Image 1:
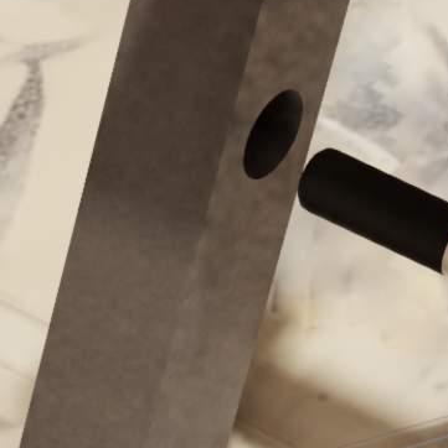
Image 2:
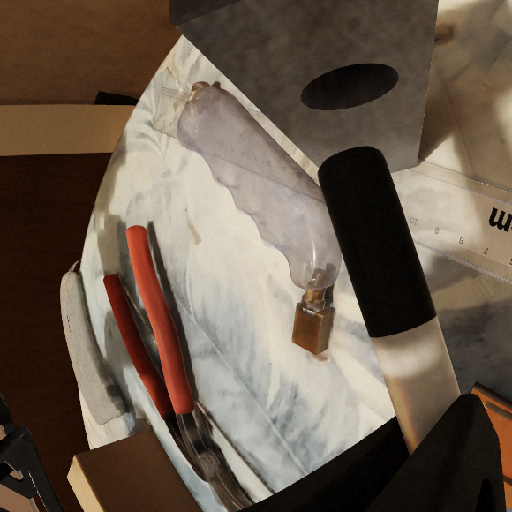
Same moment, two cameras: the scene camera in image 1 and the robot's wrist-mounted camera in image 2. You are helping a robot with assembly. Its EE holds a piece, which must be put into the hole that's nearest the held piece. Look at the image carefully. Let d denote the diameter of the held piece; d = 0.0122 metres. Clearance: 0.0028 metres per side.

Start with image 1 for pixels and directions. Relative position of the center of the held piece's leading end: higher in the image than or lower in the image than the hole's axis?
Lower
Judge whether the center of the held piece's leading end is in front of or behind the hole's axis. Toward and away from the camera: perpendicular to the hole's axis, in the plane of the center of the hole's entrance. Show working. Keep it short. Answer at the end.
Image 1: leading end at (311, 175), hole at (273, 134)
Image 2: leading end at (347, 157), hole at (350, 88)
Let g be the gap along the axis, d the offset away from image 1's camera, and s the offset downward in image 1
s ≈ 3.4 mm
In image 1 it looks 9.4 mm out along the axis: 0.9 g + 0.44 d = 9.4
In image 2 it looks -3.4 mm across the axis (right is positive): 0.91 d - 0.41 s = -3.4
Solving: g = 11.5 mm, d = -2.2 mm
Final answer: In front
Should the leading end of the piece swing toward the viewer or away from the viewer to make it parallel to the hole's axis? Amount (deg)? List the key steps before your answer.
If it were straight, the piece would be seen about 65° from end-on
It's seen about 69° from end-on
Its tail end leans 69 - 65 = 4° away from the viewer, so its leading end points toward the viewer
Final answer: 4° away
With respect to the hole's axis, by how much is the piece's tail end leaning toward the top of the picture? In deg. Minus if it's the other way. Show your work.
Leading end at (311, 175)
20 mm back along its center line: (407, 220)
If it were straight, that would be at (403, 222)
The difference has a component of 3.4 px toward the top of the picture
At about 5.67 px/mm, that's 3.4 / 5.67 = 0.6 mm
Its tail end leans asin(0.6 / 20) = 2° that way, so its leading end points toward the bottom of the picture
Final answer: 2
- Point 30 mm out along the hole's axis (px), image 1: (409, 203)
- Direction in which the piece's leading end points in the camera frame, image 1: [-0.86, -0.39, 0.32]
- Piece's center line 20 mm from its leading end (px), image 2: (384, 266)
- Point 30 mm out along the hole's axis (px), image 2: (392, 256)
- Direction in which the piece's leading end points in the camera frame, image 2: [-0.31, -0.94, 0.15]
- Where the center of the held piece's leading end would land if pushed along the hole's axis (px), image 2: (333, 98)
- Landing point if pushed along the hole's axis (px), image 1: (259, 149)
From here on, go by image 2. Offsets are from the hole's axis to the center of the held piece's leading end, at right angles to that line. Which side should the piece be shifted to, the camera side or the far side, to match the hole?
The camera side, 2.3 mm.
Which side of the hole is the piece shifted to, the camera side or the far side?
The far side, 2.3 mm.
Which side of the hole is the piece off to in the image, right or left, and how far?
Left, 3.4 mm
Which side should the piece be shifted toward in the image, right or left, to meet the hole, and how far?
Right, 3.4 mm
